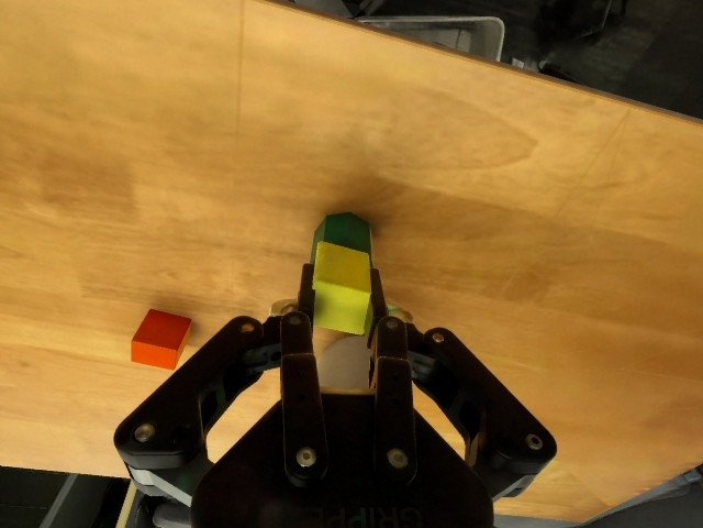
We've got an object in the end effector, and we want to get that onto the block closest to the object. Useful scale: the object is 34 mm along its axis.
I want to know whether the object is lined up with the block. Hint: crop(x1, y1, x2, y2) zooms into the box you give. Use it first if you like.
crop(260, 160, 430, 330)
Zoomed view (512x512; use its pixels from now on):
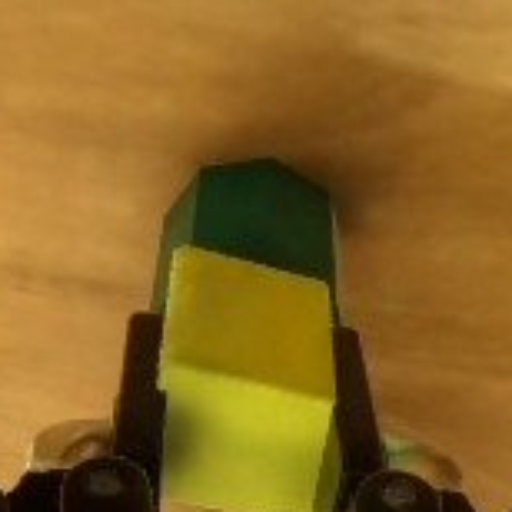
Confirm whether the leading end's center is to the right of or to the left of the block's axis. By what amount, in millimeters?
Left, 0.7 mm
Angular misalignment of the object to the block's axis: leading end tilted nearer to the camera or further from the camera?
Further
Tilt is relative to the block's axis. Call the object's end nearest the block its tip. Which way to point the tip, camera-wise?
Toward the camera.
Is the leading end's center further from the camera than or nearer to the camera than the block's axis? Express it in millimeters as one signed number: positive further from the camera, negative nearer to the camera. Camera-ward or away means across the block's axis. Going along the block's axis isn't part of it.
-11.7
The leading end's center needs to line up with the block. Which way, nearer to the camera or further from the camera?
Further
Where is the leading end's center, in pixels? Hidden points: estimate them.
(245, 324)
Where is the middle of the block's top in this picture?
(248, 341)
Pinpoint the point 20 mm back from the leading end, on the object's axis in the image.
(244, 394)
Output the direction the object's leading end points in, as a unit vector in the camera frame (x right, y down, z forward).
[-0.01, -0.59, 0.81]
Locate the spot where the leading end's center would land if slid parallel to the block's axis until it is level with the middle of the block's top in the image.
(246, 295)
